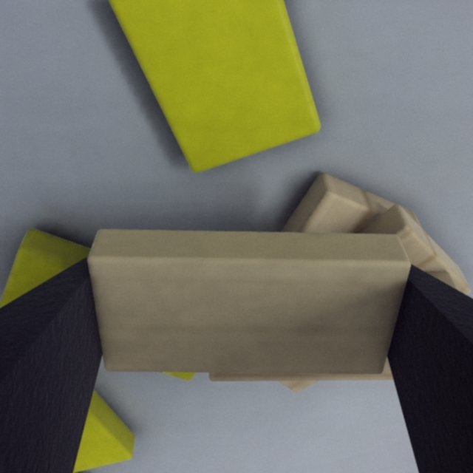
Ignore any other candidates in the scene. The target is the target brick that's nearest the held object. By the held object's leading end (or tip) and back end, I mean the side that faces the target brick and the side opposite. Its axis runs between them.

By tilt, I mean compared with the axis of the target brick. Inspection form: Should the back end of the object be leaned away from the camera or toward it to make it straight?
The back end should be leaned 3° away from the camera.
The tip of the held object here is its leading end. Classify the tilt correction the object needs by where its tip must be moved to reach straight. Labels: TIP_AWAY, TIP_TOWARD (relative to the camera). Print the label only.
TIP_TOWARD
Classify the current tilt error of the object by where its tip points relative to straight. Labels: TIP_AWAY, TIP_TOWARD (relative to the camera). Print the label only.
TIP_AWAY
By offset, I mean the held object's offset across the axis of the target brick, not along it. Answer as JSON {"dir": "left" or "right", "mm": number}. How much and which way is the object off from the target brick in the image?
{"dir": "left", "mm": 11}
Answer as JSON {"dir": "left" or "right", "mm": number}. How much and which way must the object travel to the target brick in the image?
{"dir": "right", "mm": 11}
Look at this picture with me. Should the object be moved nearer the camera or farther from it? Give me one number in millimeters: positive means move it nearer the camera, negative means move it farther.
-18 mm
